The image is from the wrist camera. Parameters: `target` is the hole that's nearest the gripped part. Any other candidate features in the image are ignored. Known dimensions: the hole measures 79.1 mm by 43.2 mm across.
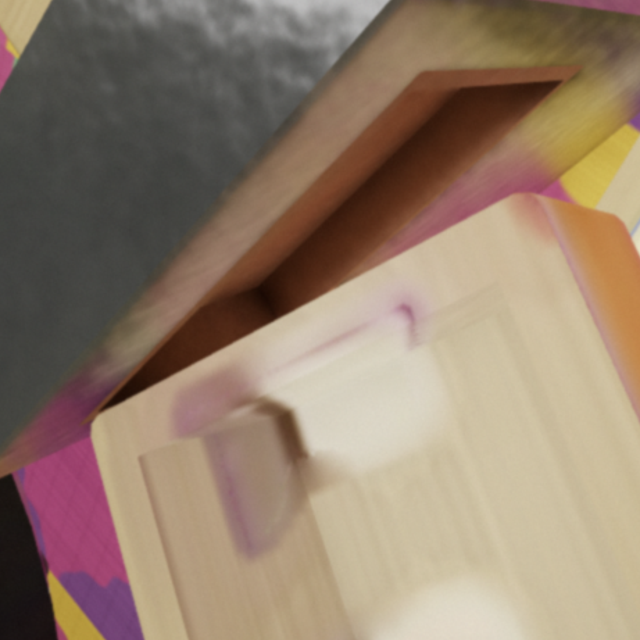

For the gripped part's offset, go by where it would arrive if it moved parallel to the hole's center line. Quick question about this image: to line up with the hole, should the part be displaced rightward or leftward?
It should be displaced rightward.
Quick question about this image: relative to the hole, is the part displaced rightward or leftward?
It's displaced leftward.
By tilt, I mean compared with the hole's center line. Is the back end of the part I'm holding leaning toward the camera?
Yes.
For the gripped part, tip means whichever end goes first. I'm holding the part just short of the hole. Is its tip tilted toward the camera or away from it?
Away from the camera.
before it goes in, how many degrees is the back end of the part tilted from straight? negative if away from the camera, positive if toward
+3°
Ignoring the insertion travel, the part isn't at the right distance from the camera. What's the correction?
Move it farther from the camera.
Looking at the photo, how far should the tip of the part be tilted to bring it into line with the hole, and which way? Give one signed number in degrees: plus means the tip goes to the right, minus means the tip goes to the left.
-13°
